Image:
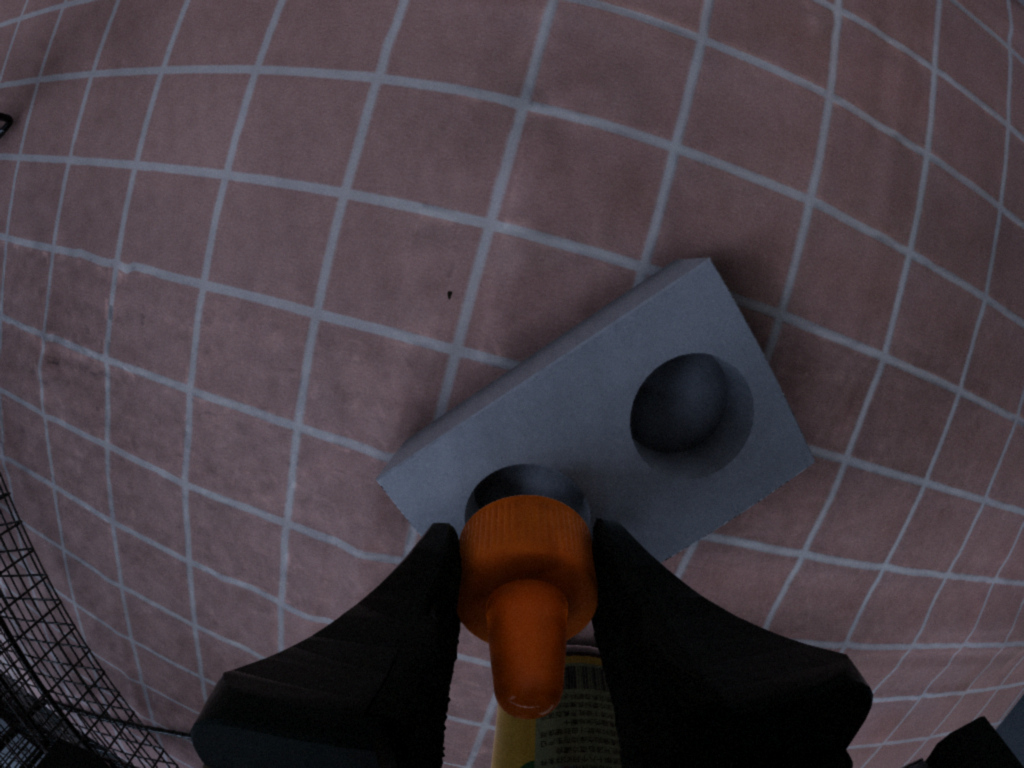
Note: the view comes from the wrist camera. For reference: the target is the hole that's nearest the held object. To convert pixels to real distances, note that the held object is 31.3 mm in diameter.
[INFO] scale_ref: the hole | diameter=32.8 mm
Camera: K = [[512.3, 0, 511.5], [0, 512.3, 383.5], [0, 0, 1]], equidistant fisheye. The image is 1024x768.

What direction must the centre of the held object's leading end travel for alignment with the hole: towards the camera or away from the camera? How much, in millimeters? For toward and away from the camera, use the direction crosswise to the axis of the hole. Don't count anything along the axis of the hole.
away, 0.2 mm
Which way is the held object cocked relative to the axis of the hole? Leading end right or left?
left
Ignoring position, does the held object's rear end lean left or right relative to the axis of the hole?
right
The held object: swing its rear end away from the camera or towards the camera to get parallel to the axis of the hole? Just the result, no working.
towards
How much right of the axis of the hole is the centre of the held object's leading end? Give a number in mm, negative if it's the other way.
0.0
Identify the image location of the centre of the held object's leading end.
[525, 549]
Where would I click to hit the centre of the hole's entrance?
[527, 522]
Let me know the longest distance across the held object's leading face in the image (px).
133 px
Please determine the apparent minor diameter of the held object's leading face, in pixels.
102 px
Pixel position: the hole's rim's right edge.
[590, 525]
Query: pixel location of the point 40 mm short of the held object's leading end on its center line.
[530, 686]
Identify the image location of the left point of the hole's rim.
[464, 517]
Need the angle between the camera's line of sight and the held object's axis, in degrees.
39°
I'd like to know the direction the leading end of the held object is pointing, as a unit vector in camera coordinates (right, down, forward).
[0.00, -0.34, 0.94]
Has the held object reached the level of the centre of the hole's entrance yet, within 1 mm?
no
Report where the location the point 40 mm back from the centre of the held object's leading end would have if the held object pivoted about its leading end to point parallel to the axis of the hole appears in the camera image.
[517, 667]
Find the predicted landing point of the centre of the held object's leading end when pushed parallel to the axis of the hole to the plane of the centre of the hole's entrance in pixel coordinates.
[527, 521]
